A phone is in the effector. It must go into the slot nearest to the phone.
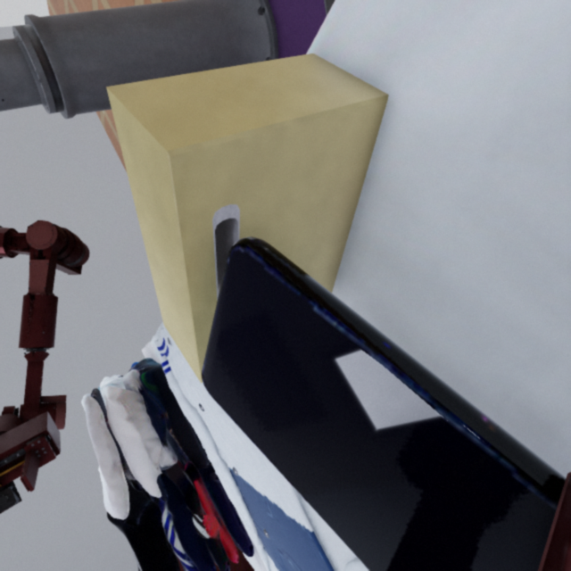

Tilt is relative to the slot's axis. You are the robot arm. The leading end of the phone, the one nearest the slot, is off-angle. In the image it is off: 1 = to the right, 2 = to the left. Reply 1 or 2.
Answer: 2

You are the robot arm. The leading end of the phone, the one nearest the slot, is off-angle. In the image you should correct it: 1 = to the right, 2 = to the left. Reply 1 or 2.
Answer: 1

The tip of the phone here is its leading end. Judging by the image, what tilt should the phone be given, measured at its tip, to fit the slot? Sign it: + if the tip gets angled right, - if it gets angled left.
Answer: 8°

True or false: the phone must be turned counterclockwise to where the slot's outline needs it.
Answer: True

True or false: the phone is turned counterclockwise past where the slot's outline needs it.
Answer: False

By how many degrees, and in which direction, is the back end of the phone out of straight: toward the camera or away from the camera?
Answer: 5°, away from the camera

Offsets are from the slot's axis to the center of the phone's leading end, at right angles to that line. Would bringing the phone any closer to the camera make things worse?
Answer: Yes

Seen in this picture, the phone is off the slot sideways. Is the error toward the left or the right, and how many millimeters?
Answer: Toward the left, 7.8 mm
